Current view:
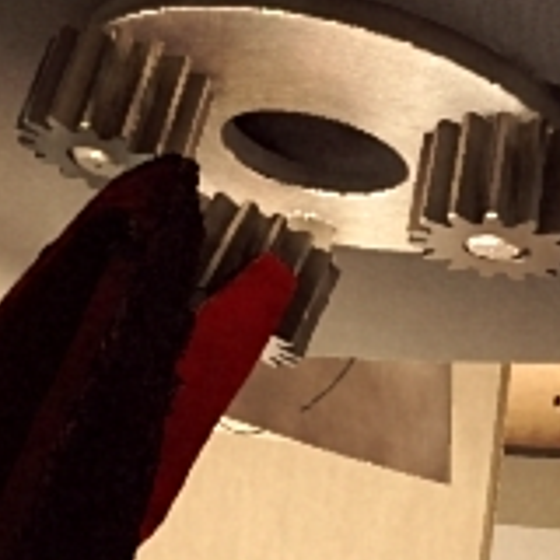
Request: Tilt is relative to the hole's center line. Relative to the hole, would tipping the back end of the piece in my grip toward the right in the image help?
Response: Yes
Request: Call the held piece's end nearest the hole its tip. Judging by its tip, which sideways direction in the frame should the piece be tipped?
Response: Left
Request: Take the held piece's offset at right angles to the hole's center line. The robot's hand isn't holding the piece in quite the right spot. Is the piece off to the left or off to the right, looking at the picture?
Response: It's off to the left.
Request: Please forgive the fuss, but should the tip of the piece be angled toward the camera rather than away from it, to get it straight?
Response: Yes
